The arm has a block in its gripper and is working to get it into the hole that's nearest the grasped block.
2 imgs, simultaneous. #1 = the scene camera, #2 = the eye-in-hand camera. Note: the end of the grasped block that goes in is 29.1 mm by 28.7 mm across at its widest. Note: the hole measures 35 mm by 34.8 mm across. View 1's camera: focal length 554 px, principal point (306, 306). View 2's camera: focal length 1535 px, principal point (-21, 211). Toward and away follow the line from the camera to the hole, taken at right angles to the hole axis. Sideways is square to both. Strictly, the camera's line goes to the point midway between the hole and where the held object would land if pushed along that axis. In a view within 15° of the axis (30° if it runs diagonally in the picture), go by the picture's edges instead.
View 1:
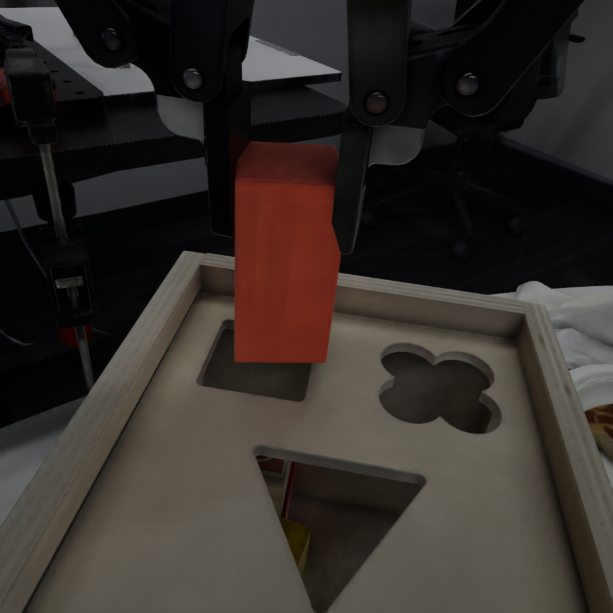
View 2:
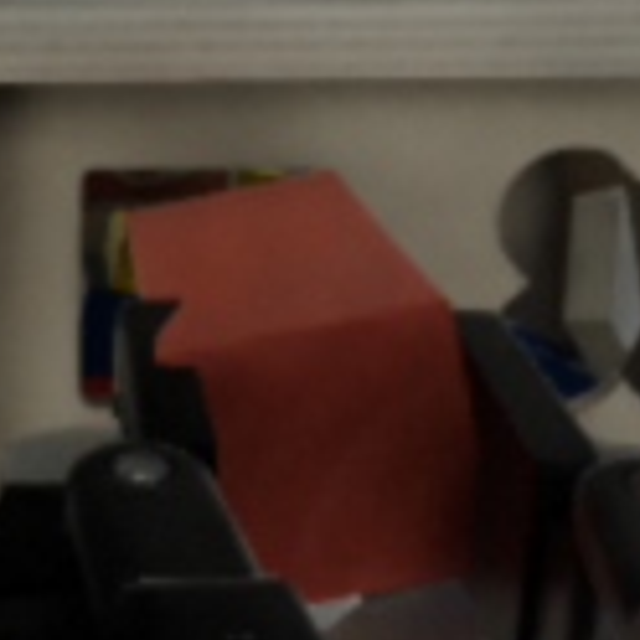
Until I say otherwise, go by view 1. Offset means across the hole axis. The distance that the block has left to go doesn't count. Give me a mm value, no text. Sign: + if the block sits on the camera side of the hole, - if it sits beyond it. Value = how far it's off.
-1.7

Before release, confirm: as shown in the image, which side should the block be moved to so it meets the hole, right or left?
Left

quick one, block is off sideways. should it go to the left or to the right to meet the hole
to the left

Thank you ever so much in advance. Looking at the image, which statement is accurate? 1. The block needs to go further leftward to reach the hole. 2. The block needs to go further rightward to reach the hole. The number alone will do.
1

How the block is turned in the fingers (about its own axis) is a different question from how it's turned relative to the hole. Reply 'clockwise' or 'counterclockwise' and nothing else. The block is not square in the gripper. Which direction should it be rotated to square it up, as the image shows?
clockwise

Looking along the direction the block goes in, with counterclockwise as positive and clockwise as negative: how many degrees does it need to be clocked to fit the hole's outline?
-13°

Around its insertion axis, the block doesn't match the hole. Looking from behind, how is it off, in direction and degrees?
Counter-clockwise by 13°

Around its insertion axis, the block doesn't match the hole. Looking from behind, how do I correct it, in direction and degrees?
Clockwise by 13°
